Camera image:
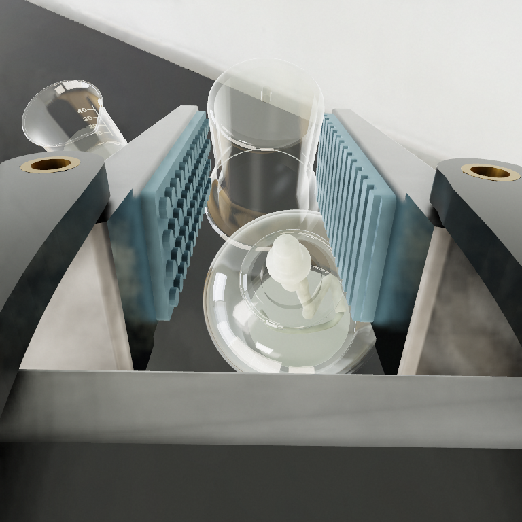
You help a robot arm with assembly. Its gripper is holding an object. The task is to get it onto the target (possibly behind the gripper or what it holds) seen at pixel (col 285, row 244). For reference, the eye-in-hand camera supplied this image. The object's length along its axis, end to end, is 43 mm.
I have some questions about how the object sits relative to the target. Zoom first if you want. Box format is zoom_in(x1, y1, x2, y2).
zoom_in(180, 130, 350, 300)
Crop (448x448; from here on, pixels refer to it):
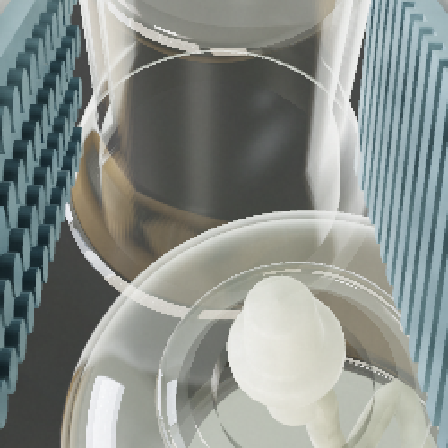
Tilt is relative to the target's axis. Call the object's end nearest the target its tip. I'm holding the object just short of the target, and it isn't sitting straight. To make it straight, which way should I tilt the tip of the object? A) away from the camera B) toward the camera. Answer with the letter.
B
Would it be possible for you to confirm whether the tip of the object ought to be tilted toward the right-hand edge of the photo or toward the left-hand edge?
It ought to be tilted toward the right-hand edge.
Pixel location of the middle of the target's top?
(277, 302)
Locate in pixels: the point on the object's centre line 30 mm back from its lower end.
(224, 4)
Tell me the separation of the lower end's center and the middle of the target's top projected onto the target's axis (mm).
33 mm
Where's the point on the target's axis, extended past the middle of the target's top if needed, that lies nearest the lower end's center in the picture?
(256, 179)
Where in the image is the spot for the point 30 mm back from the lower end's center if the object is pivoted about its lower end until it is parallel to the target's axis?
(176, 4)
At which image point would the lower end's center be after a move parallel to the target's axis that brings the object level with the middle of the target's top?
(247, 303)
